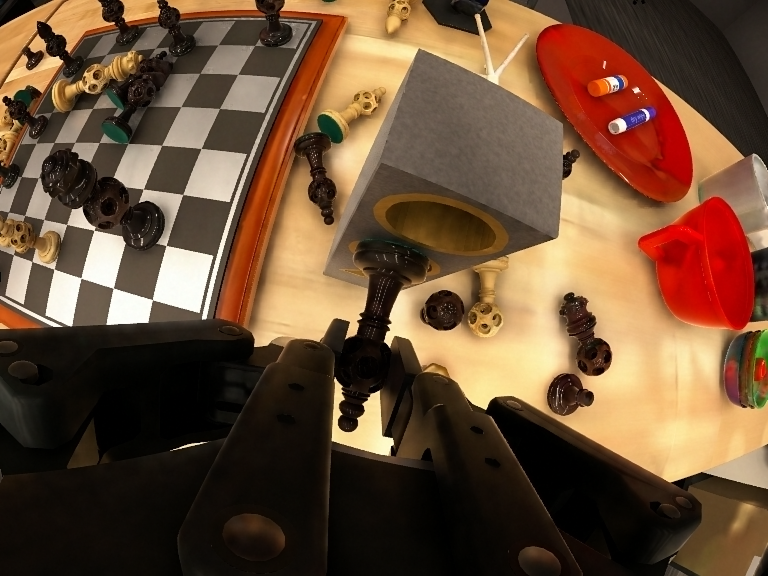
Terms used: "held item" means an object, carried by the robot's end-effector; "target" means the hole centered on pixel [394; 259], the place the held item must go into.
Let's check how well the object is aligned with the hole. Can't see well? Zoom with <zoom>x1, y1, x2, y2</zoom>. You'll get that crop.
<zoom>180, 90, 530, 440</zoom>
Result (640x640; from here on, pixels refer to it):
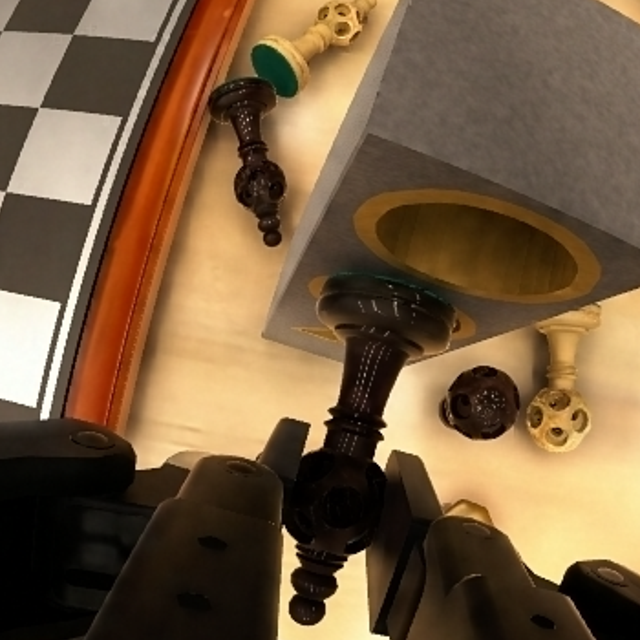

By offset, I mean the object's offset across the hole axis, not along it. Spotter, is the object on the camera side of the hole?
Yes

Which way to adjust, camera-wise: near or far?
Far.
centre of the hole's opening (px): (391, 310)
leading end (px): (391, 297)
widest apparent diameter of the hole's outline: 142 px
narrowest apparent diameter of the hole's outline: 38 px
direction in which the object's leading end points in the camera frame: [0.27, -0.95, 0.16]
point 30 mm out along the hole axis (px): (357, 436)
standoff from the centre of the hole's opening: 2 mm
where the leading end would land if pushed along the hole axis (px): (394, 288)
